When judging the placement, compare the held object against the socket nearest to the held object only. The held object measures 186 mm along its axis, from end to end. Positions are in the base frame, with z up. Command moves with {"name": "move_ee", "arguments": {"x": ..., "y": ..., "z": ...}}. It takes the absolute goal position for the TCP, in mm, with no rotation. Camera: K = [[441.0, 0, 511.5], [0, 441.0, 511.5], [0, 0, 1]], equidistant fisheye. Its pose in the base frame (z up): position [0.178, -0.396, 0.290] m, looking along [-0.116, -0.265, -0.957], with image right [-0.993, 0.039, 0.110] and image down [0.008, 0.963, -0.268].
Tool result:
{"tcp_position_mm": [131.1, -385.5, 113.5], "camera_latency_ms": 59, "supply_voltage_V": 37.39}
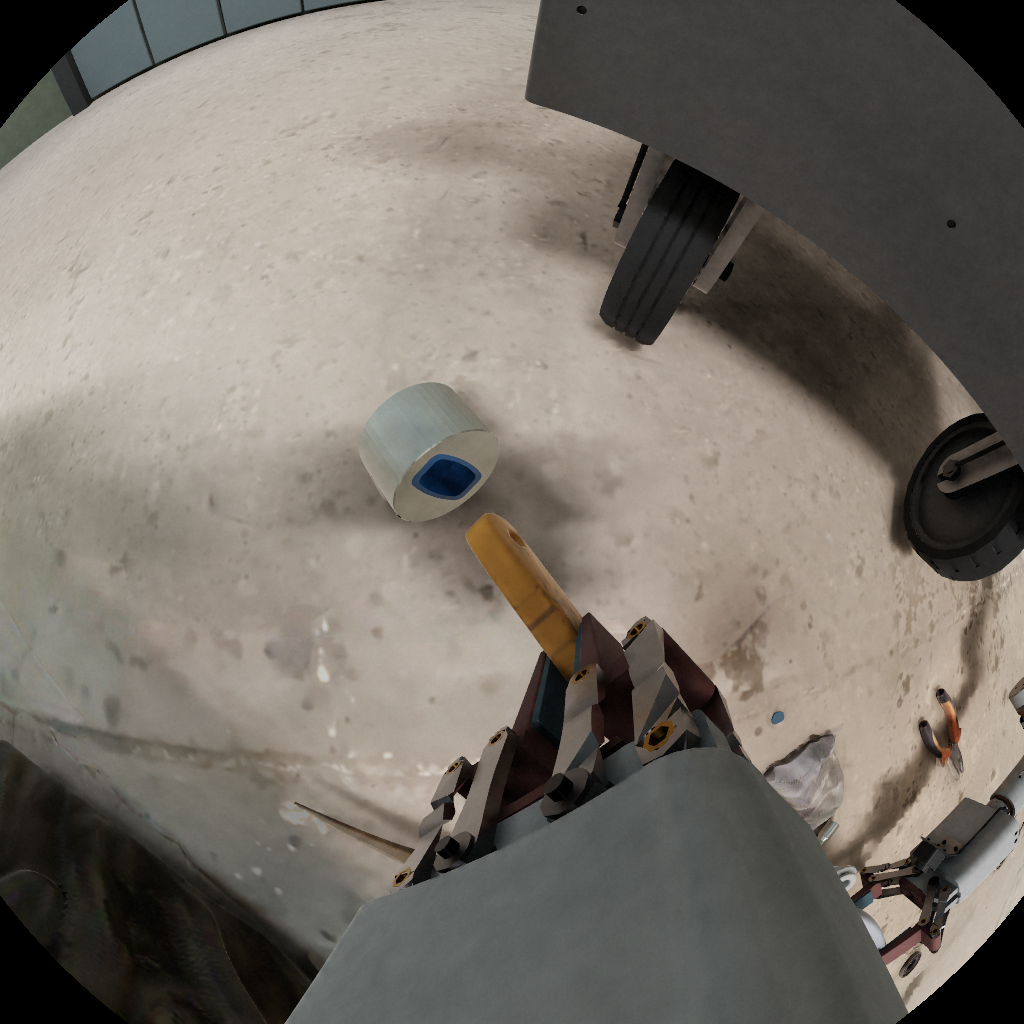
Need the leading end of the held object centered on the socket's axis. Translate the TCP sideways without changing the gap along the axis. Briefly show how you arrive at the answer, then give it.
Now at [131.1, -385.5, 113.5]
Move by [-0.1, 0.0, -0.2]
x: 131.1 - 0.1 = 131.0
y: -385.5 + 0.0 = -385.5
z: 113.5 - 0.2 = 113.3
Answer: {"name": "move_ee", "arguments": {"x": 131.0, "y": -385.5, "z": 113.3}}
